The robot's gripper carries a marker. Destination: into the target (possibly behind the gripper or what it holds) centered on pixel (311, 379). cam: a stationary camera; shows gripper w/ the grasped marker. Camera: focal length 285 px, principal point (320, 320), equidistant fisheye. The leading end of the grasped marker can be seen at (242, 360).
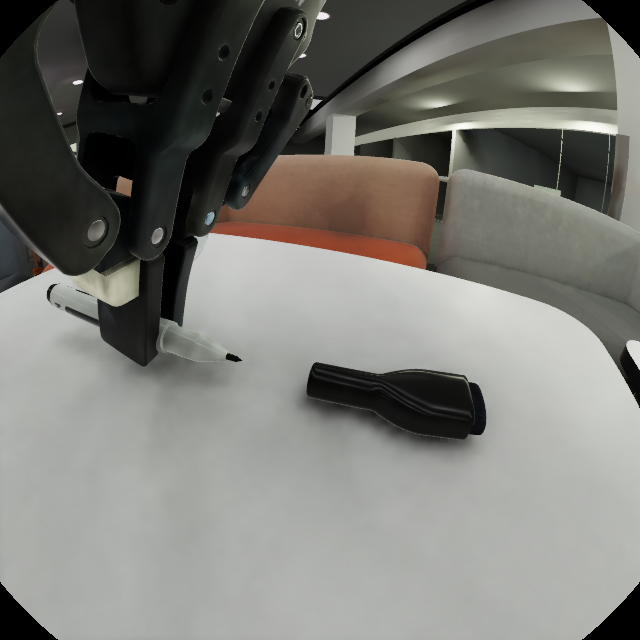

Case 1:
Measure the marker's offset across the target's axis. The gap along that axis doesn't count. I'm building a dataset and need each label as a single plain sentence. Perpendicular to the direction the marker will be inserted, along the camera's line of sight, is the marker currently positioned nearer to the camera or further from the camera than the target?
It is positioned nearer to the camera.
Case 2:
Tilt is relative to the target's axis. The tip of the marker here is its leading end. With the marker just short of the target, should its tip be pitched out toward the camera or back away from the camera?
Out toward the camera
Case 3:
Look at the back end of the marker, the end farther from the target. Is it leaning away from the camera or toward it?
Toward it
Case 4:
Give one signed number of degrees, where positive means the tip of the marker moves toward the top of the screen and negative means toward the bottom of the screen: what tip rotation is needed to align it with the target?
2.3
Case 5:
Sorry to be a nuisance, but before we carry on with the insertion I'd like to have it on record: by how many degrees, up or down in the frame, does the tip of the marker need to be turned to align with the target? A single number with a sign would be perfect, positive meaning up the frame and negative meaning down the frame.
+2.3°
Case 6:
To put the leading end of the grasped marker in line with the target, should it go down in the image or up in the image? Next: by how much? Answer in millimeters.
down, 1 mm
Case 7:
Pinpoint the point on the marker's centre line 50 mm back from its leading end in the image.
(119, 320)
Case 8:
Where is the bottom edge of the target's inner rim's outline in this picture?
(308, 394)
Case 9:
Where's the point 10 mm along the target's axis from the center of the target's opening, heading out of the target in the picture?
(277, 371)
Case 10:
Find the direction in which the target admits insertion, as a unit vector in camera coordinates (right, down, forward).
[0.96, 0.16, -0.21]
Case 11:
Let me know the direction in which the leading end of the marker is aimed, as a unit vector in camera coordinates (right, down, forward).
[0.97, 0.23, -0.10]
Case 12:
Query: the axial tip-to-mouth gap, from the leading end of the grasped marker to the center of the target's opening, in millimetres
20 mm
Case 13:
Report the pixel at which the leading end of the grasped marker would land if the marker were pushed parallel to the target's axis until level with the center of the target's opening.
(309, 376)
